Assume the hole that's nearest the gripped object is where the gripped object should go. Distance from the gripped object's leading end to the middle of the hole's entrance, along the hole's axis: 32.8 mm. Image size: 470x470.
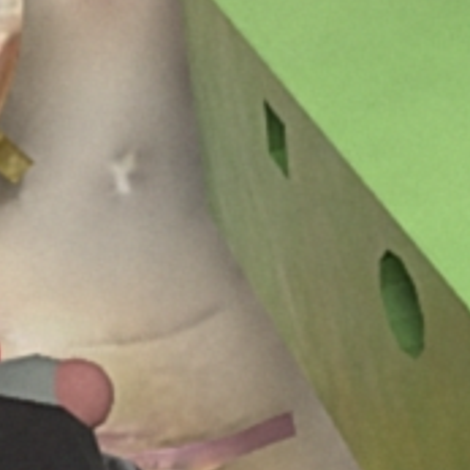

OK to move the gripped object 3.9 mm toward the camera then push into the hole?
No. Swing the gripped object's back end 5 deg down in the image and 22 deg toward the camera, pivoting on its leading end. Then make that move, and guide it straight in.
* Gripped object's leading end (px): (111, 389)
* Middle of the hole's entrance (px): (400, 304)
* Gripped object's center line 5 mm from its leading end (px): (71, 397)
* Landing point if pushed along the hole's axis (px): (390, 308)
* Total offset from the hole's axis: 3.9 mm
